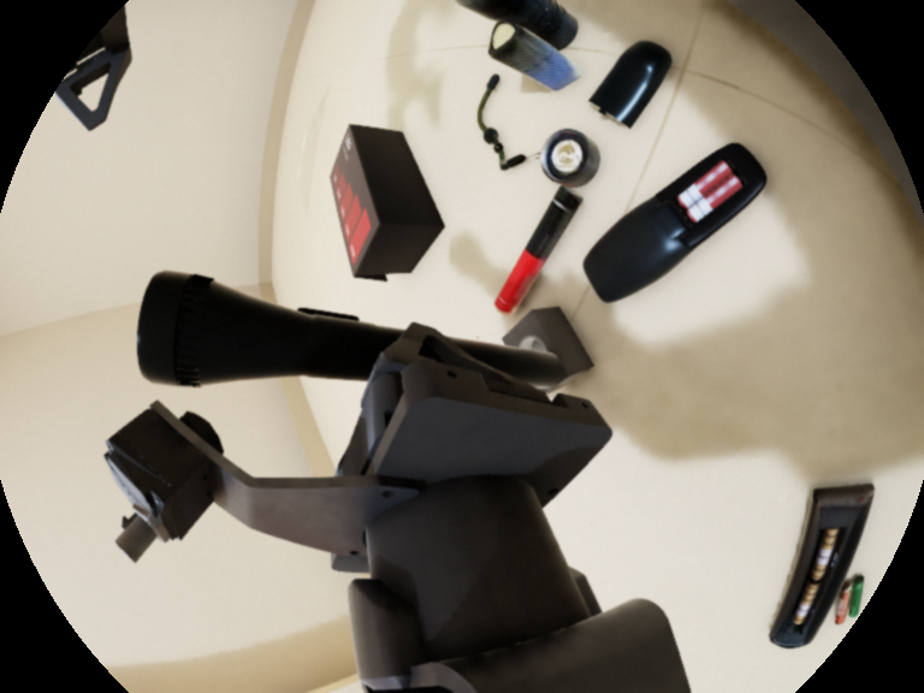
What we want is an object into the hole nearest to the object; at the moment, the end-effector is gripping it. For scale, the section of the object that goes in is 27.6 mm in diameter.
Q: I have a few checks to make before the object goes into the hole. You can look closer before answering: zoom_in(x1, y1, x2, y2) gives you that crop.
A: zoom_in(410, 270, 580, 440)
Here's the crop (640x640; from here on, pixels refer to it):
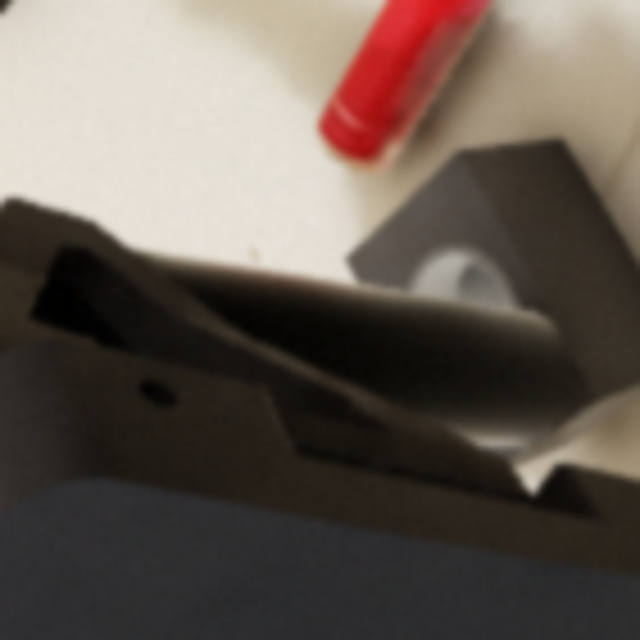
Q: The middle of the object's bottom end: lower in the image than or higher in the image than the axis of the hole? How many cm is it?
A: Lower, 1.5 cm
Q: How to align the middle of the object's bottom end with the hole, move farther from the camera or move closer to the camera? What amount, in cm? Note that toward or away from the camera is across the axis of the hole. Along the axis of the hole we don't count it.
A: Farther, 1.7 cm
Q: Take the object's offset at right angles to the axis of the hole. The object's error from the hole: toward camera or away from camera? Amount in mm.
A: Toward camera, 17 mm.
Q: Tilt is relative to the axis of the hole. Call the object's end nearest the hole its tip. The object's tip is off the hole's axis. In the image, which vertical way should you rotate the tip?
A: Up
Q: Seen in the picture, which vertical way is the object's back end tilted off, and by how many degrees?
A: Up, 14°
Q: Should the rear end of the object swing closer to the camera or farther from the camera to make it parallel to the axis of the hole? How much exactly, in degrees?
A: Farther, 5 degrees
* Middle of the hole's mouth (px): (461,321)
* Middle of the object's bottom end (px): (518,378)
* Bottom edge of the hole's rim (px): (481,386)
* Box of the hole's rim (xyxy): [411, 254, 515, 388]
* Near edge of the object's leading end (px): (574,364)
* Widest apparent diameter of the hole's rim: 135 px
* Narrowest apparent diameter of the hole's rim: 101 px
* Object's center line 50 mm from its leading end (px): (347,362)
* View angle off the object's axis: 37 degrees
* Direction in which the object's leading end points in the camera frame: [0.78, 0.11, 0.62]
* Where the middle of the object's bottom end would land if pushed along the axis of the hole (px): (541,370)
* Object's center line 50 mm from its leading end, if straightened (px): (344,437)
